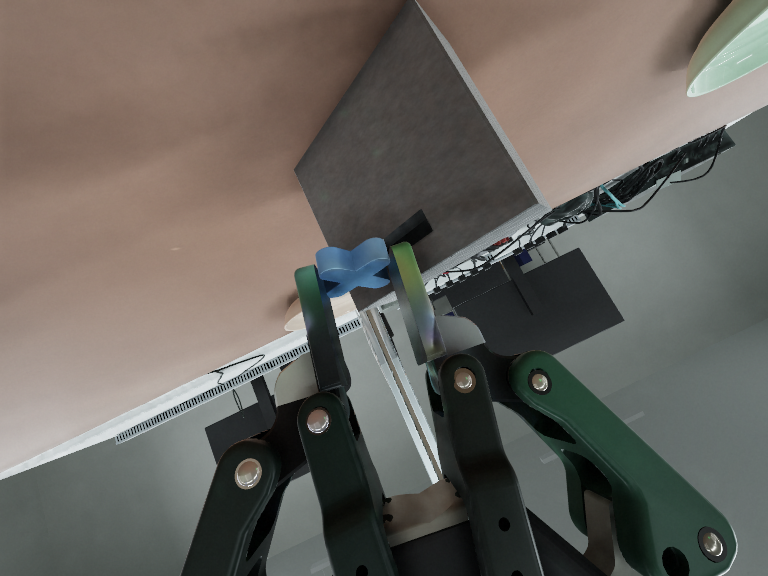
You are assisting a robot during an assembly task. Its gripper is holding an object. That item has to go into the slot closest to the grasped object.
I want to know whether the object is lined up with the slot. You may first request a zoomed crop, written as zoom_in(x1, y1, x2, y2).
zoom_in(240, 180, 440, 380)
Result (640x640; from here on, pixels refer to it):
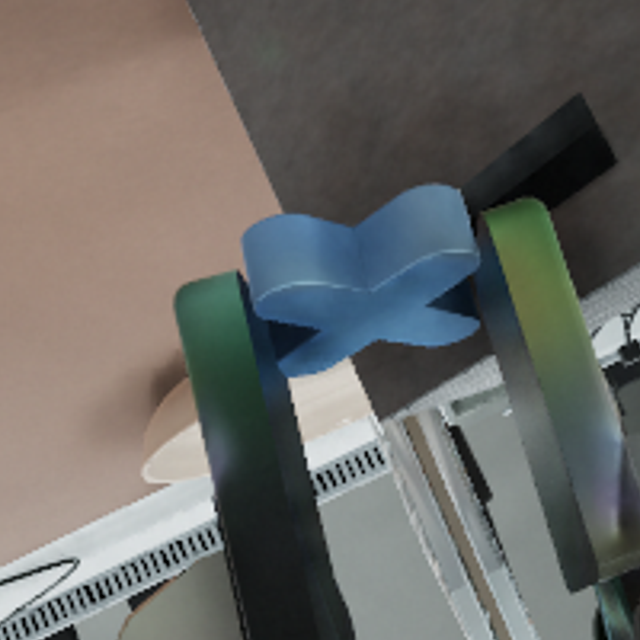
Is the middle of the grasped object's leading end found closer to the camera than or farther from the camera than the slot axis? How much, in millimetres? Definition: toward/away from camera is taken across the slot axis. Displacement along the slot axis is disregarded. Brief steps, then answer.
Leading end at (462, 307), slot at (509, 194)
Gap along the axis ≈ 9.5 mm
Pushed straight in, it lands at (506, 298)
Its miss has a component of 14.4 px farther from the camera
Scale that way ≈ 6.41 px/mm
Offset = 14.4 / 6.41 = 2.2 mm
=> 2.2 mm farther
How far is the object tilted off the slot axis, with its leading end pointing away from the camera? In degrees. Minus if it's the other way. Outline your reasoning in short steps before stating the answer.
If it were straight, the object would be seen about 38° from end-on
It's seen about 43° from end-on
Its back end leans 43 - 38 = 5° farther from the camera, so its leading end points closer to the camera
=> -5
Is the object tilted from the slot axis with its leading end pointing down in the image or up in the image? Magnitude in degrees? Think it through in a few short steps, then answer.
Leading end at (462, 307)
30 mm back along its center line: (251, 269)
If it were straight, that would be at (269, 345)
The difference has a component of 76.6 px up in the image
At about 10.49 px/mm, that's 76.6 / 10.49 = 7.3 mm
Its back end leans asin(7.3 / 30) = 14° that way, so its leading end points down in the image
=> 14° down
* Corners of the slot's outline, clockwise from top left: (418, 221), (580, 91), (618, 162), (448, 283)
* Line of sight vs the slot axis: 34°
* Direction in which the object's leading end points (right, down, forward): [0.68, 0.09, 0.73]
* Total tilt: 15°
